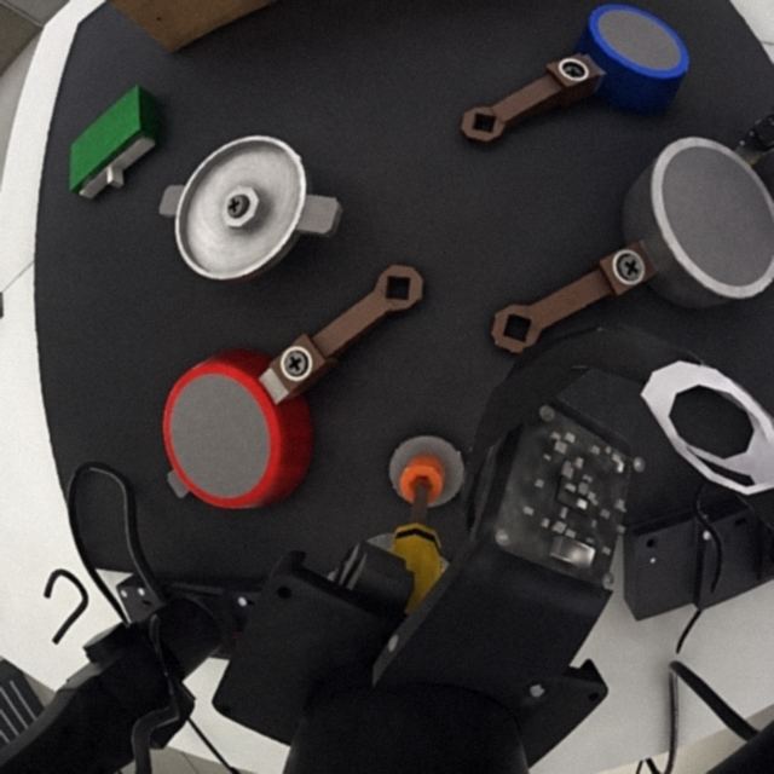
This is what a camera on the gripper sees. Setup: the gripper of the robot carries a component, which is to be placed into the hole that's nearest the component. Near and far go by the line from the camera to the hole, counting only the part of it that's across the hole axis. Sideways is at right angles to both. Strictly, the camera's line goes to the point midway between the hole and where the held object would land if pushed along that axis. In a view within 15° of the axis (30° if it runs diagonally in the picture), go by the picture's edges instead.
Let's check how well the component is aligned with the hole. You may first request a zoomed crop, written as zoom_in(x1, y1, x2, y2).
zoom_in(330, 440, 460, 570)
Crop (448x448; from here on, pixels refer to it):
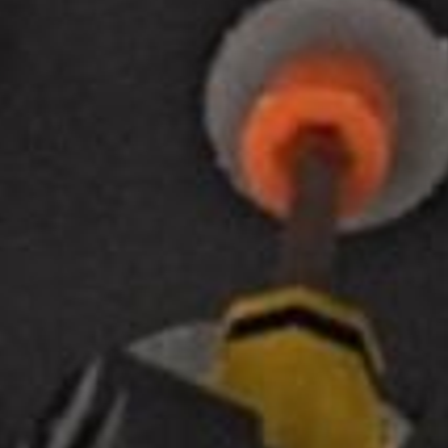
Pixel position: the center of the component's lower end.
(319, 158)
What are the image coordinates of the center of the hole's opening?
(313, 155)
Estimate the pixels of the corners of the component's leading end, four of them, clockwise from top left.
(310, 134), (346, 150), (328, 181), (293, 165)
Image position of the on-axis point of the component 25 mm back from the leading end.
(311, 223)
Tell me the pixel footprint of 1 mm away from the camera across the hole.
4.9
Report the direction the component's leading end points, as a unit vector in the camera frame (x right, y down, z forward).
[0.14, -0.23, 0.96]
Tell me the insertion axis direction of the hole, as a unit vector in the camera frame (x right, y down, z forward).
[0.21, -0.06, 0.98]
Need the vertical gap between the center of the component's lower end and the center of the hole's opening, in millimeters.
1.9
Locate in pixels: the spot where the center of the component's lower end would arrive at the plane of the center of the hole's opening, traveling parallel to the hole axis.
(321, 155)
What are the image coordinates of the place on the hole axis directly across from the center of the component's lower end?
(311, 158)
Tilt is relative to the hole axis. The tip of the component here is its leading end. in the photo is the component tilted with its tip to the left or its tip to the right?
left
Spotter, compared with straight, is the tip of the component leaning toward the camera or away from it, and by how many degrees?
Toward the camera, 8°
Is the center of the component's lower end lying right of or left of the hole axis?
right
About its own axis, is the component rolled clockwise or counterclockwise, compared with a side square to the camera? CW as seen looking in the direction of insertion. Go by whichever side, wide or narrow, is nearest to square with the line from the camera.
clockwise
